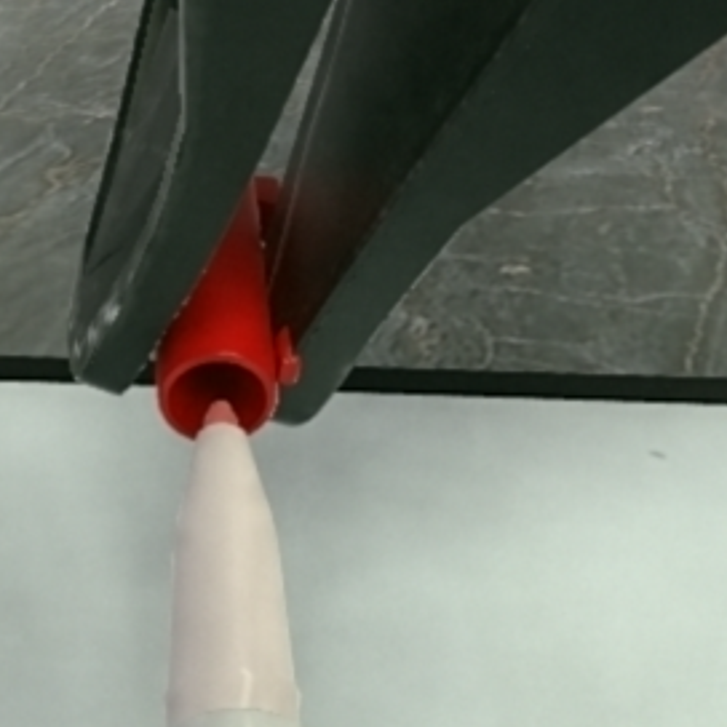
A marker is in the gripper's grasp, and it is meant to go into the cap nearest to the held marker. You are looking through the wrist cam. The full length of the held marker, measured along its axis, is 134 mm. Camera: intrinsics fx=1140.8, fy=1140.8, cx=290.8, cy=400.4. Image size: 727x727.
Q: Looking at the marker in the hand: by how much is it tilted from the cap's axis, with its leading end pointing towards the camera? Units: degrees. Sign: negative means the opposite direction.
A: 4

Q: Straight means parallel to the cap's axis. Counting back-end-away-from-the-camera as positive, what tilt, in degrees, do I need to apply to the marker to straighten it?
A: -4 degrees
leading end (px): (220, 404)
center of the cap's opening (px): (217, 400)
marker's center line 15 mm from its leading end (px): (226, 539)
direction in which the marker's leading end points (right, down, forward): [-0.07, -0.69, 0.72]
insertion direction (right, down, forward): [-0.09, -0.64, 0.76]

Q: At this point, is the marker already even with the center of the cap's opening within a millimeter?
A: yes
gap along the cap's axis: 0.4 mm
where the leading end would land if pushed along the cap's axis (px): (220, 402)
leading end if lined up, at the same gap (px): (217, 403)
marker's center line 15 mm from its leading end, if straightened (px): (228, 530)
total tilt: 4°
